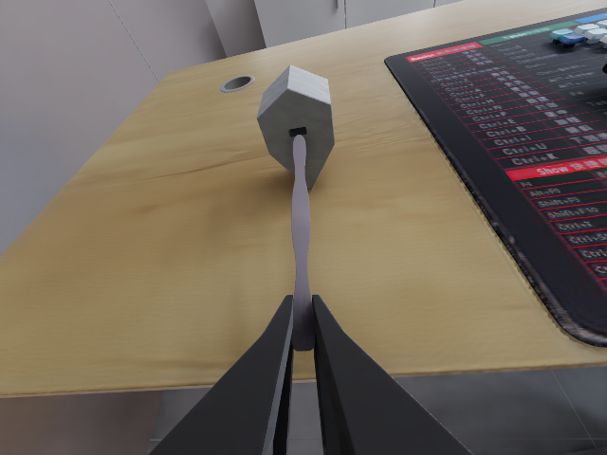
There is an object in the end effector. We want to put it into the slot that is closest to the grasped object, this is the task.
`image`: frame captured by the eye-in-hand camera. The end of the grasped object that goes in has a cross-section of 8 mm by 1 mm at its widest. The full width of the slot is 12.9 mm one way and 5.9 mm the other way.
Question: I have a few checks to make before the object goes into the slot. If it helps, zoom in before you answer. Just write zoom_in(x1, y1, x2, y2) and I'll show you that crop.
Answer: zoom_in(260, 60, 370, 170)
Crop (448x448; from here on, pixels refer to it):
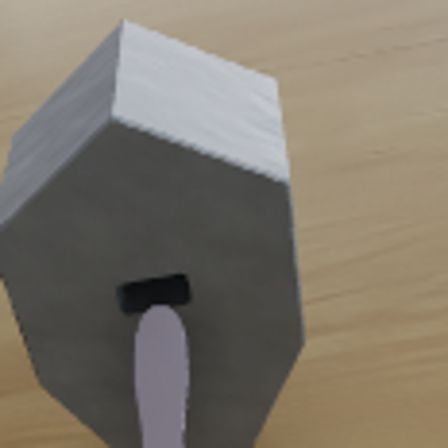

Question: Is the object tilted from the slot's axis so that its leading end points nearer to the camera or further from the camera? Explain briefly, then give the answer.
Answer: If it were straight, the object would be seen about 31° from end-on
It's seen about 42° from end-on
Its tail end leans 42 - 31 = 11° further from the camera, so its leading end points nearer to the camera
So: nearer

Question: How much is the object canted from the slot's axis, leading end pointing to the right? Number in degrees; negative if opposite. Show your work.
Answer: Leading end at (159, 306)
20 mm back along its center line: (161, 406)
If it were straight, that would be at (157, 384)
The difference has a component of 5.4 px to the right
At about 7.02 px/mm, that's 5.4 / 7.02 = 0.8 mm
Its tail end leans asin(0.8 / 20) = 2° that way, so its leading end points to the left
So: -2

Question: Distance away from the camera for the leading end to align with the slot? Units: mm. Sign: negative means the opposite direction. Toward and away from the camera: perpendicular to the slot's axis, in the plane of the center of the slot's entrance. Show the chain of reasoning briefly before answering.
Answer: Leading end at (159, 306), slot at (153, 294)
Gap along the axis ≈ 18.9 mm
Pushed straight in, it lands at (161, 244)
Its miss has a component of 50.7 px nearer to the camera
Scale that way ≈ 5.64 px/mm
Offset = 50.7 / 5.64 = 9.0 mm
So: 9.0
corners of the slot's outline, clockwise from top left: (113, 285), (187, 272), (193, 303), (121, 316)
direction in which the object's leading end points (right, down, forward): [-0.02, -0.90, 0.44]
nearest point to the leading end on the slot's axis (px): (151, 358)
